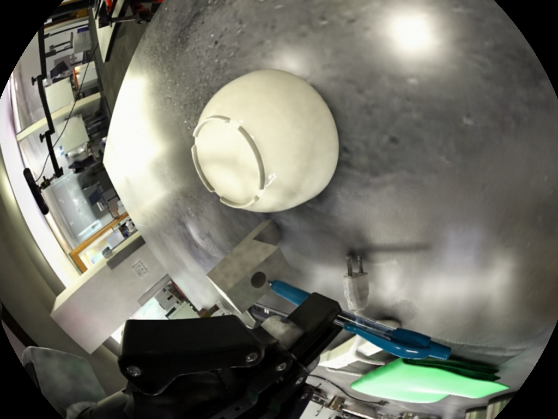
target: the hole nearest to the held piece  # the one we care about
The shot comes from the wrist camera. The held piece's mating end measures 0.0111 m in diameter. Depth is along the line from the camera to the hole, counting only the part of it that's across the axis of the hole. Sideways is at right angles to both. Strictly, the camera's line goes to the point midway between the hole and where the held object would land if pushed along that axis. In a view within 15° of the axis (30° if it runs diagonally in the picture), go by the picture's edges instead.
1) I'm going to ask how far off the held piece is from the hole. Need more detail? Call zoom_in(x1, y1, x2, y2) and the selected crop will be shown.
zoom_in(230, 240, 330, 340)
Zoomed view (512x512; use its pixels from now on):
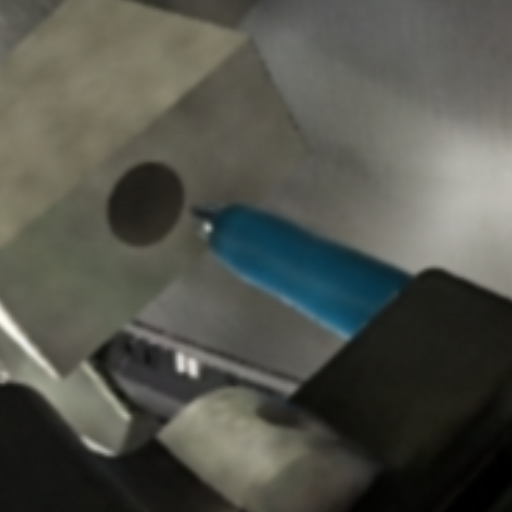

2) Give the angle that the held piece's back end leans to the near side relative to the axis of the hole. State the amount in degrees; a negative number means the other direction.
4

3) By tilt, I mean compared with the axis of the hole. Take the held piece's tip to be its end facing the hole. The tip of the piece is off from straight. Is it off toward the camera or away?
away

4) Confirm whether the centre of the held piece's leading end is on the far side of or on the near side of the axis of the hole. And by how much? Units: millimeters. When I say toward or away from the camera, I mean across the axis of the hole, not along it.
far side, 5.5 mm

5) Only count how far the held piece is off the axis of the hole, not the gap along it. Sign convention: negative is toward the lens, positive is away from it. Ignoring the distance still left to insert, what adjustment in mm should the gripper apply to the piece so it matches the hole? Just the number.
-5.5

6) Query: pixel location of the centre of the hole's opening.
[146, 204]

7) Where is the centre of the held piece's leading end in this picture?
[194, 211]

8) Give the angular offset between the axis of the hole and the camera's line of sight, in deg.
37 deg

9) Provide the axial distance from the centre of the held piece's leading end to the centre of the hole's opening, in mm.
5.2 mm
